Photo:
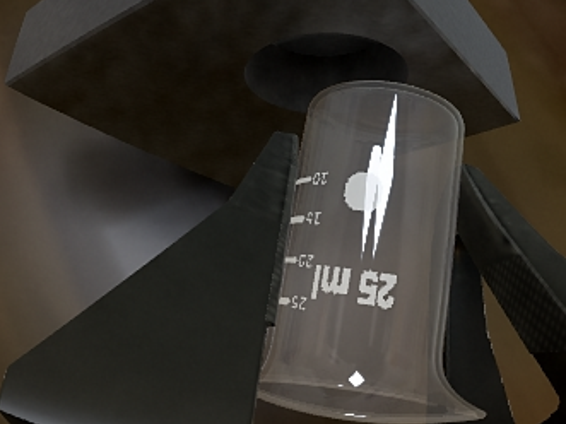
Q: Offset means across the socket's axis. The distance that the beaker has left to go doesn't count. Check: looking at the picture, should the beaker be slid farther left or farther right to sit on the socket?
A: Farther left
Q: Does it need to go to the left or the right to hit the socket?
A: left
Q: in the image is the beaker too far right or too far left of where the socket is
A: too far right
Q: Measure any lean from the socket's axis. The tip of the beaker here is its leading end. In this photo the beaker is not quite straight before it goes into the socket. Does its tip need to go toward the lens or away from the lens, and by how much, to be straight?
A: Away from the lens, 4°
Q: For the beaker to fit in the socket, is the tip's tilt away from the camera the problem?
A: No
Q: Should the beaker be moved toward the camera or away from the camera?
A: toward the camera
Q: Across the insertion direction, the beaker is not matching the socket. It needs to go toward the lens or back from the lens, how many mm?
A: Toward the lens, 4.6 mm.
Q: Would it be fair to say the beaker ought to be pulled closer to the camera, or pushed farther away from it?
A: pulled
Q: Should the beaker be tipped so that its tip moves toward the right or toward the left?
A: Its tip should move toward the left.
